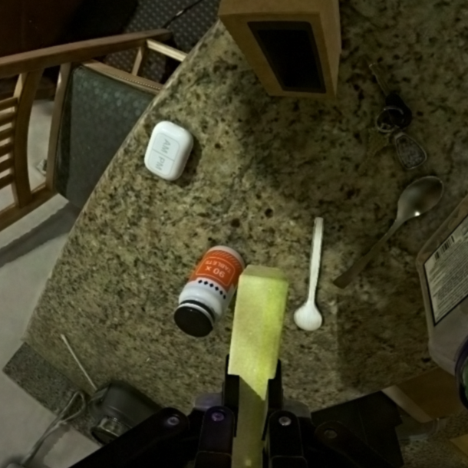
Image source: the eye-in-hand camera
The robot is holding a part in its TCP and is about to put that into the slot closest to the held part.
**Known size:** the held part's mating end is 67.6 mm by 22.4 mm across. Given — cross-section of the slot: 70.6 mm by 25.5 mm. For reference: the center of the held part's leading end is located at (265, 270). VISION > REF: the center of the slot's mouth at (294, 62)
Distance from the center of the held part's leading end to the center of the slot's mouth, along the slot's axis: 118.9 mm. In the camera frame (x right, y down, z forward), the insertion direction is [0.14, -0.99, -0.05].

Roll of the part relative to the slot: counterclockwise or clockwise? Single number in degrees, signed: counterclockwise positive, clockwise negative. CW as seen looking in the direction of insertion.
-14.1

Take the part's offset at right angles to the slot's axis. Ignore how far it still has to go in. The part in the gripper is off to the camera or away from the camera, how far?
To the camera, 4.9 mm.

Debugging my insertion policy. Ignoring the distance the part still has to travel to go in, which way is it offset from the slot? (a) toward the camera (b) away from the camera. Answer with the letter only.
a

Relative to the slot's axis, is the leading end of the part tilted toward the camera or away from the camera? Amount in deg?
1.1° away

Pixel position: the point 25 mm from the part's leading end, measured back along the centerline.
(259, 316)

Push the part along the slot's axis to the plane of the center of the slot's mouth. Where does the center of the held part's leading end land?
(294, 58)

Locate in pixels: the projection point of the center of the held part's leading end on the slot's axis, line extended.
(265, 269)

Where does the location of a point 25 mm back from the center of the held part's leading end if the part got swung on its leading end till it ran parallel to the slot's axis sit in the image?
(258, 316)
